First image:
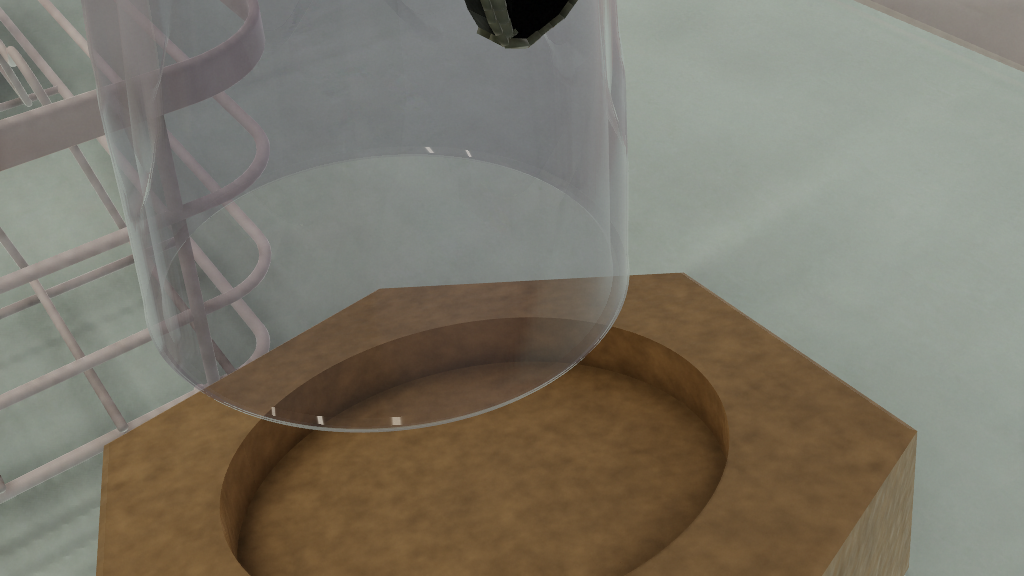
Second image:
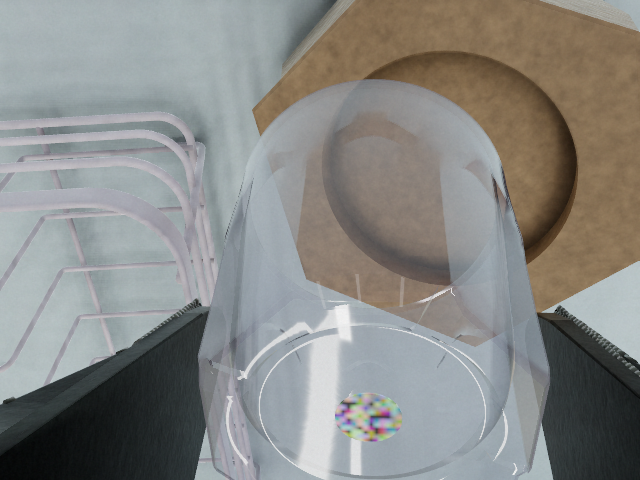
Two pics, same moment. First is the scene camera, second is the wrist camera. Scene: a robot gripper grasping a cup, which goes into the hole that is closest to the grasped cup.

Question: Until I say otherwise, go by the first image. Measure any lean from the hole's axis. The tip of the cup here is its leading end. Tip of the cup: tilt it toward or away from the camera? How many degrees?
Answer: Toward, 12°
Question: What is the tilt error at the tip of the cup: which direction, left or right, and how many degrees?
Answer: Left, 5°
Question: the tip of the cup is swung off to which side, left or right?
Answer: left
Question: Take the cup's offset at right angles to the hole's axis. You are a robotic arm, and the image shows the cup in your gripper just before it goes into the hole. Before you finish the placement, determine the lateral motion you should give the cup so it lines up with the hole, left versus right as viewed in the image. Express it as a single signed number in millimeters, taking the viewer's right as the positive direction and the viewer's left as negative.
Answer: +8 mm
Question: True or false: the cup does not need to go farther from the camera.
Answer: True
